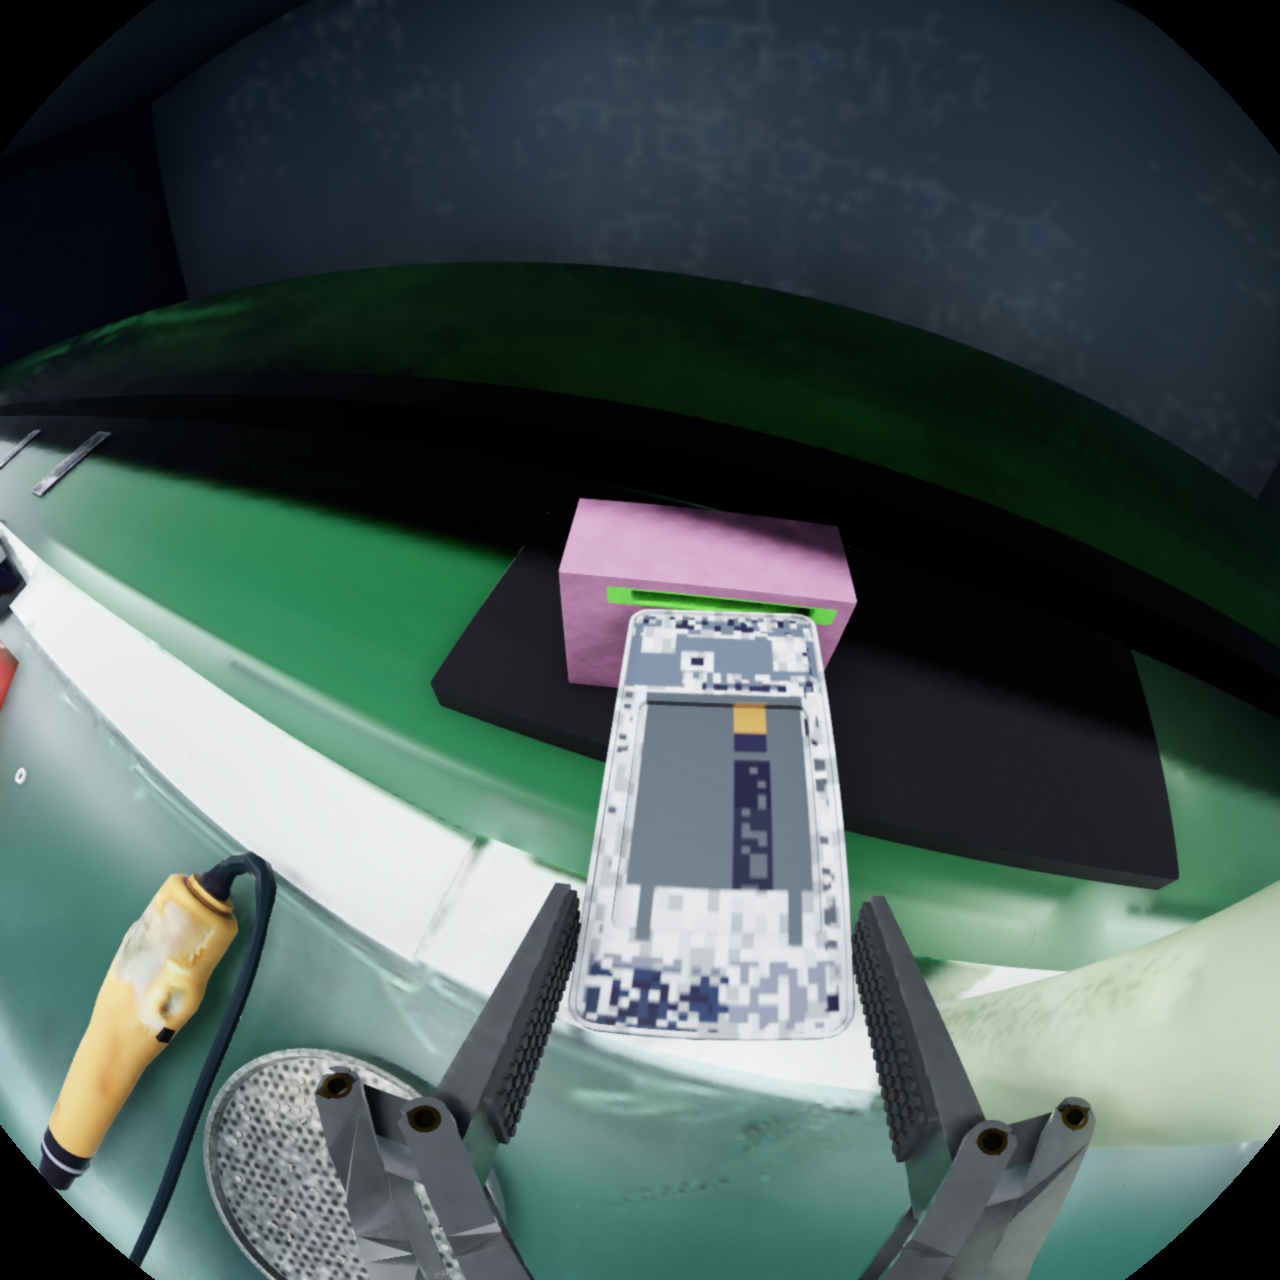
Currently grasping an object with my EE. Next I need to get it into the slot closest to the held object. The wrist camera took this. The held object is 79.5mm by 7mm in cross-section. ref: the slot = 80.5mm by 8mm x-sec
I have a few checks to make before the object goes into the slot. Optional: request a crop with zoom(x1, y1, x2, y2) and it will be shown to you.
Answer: zoom(390, 430, 1130, 1170)
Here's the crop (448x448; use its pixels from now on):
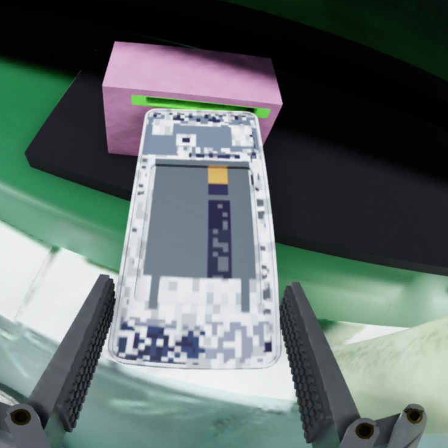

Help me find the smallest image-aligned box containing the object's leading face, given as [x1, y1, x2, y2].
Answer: [151, 107, 252, 118]

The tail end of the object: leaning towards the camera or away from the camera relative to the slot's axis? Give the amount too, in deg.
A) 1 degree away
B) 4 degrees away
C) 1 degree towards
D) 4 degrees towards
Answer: D

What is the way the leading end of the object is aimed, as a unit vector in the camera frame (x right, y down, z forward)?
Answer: [0.10, -0.71, 0.69]

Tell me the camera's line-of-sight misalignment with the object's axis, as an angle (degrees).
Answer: 43

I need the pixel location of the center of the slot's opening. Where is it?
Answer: (201,106)

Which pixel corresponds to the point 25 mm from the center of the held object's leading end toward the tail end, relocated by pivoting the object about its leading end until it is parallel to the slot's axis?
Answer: (201,140)

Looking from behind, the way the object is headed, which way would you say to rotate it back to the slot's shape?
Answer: Clockwise.

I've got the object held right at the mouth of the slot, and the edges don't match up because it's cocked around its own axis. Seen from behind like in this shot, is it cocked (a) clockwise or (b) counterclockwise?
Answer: b

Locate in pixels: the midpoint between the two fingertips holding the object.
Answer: (198,287)

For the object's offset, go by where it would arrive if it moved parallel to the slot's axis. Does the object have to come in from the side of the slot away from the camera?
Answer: Yes

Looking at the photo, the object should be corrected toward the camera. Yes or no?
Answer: Yes
